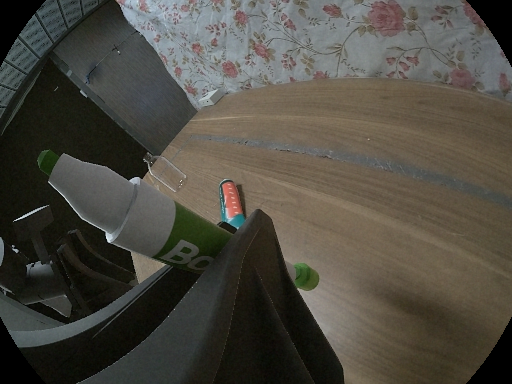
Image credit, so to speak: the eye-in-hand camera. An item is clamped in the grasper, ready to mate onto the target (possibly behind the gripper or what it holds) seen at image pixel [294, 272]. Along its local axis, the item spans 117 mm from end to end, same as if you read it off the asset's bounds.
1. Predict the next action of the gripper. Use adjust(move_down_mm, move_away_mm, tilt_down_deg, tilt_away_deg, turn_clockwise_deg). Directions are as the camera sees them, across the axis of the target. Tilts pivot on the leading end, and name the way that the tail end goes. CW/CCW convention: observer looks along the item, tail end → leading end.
adjust(-4.9, -1.1, -3, 3, 0)
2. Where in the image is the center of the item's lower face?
(282, 275)
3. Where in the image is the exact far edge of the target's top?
(288, 269)
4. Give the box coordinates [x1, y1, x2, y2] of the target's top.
[287, 264, 302, 280]
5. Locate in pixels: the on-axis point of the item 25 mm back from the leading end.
(261, 268)
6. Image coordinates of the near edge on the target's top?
(302, 275)
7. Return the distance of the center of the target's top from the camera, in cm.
12.6 cm
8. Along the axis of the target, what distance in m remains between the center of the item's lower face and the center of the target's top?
0.0109 m
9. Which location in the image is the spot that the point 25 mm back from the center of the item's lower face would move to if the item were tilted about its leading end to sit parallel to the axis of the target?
(260, 265)
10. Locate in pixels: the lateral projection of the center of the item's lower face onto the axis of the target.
(288, 268)
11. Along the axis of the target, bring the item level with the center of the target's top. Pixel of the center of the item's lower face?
(289, 278)
